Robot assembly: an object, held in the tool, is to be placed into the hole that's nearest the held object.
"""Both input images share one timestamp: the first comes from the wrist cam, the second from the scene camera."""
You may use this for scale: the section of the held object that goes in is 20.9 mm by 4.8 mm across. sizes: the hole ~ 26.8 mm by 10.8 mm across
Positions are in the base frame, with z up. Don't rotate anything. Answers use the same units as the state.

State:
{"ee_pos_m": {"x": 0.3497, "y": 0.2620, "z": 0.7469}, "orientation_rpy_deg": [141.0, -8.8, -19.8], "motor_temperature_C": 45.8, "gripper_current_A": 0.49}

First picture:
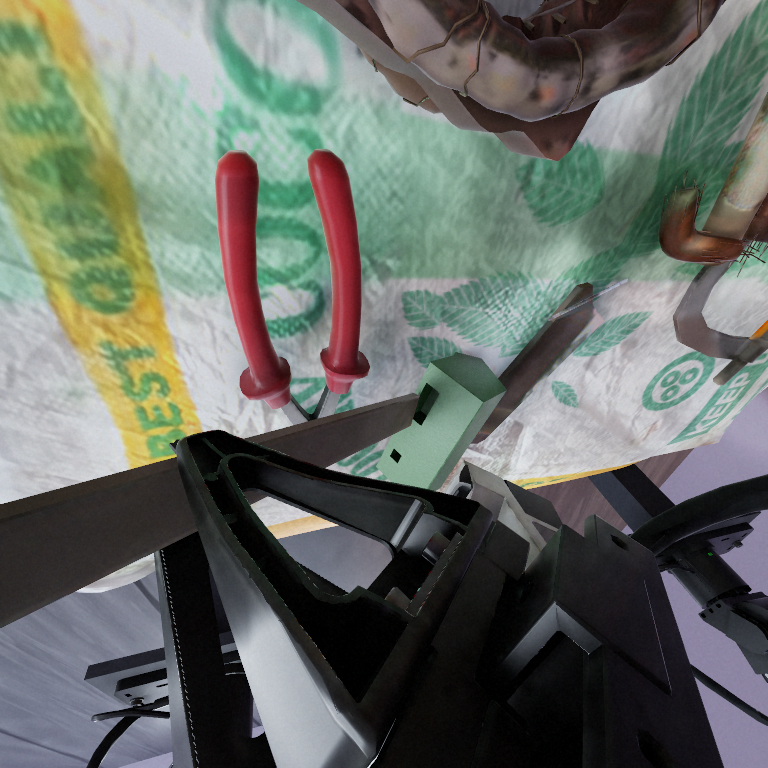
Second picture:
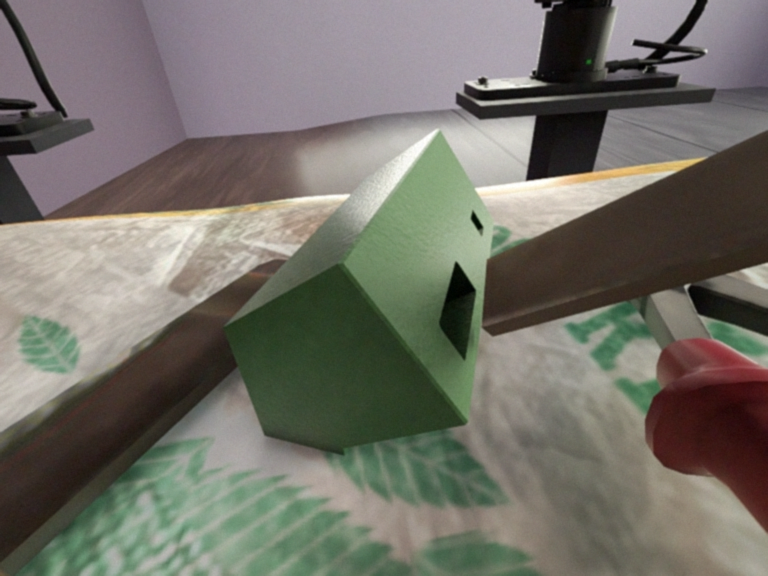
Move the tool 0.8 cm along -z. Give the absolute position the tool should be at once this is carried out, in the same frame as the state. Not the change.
{"x": 0.3497, "y": 0.2620, "z": 0.7389}
